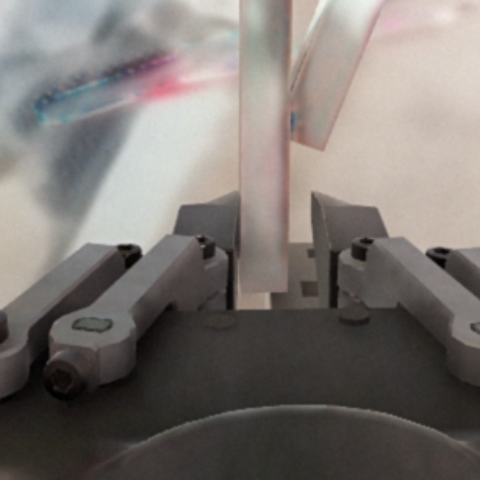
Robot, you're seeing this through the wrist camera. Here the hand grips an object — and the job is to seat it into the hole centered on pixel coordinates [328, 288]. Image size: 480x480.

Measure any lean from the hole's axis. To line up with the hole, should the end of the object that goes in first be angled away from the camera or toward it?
toward

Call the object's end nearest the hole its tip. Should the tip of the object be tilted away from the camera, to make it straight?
No

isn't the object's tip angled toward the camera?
no

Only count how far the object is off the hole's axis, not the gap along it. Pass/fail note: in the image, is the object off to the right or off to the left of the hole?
Off to the left

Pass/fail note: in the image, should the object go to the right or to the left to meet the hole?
To the right

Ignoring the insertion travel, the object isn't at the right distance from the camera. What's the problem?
It's too close to the camera.

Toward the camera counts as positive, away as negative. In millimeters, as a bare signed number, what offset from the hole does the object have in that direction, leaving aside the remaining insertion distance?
1.9

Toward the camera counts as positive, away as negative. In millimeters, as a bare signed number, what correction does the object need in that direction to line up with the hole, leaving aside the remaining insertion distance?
-1.9
